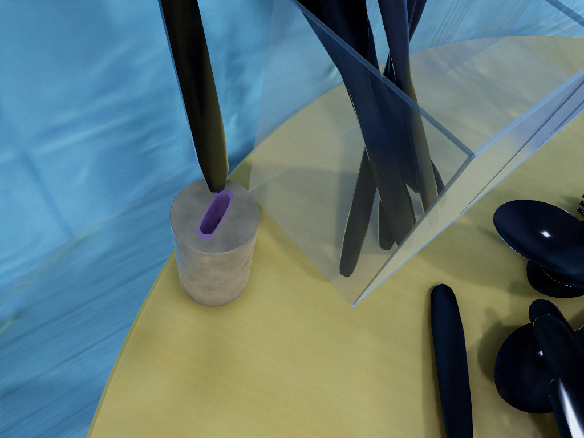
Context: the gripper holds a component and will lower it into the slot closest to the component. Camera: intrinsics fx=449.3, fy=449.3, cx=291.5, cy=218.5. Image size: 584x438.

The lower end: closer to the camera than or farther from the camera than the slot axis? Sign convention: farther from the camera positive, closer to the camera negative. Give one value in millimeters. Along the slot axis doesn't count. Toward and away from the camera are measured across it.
4.9
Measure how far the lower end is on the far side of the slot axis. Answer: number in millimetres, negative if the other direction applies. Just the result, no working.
4.9
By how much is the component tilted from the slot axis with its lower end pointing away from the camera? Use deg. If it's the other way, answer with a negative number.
-3
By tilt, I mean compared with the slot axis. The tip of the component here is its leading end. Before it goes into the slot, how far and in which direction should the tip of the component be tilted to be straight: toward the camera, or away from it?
3° away from the camera
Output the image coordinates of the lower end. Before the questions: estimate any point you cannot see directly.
(220, 187)
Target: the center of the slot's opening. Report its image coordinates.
(215, 213)
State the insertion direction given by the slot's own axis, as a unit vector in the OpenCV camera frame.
[-0.15, 0.49, 0.86]
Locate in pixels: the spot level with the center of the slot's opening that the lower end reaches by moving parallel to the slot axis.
(219, 200)
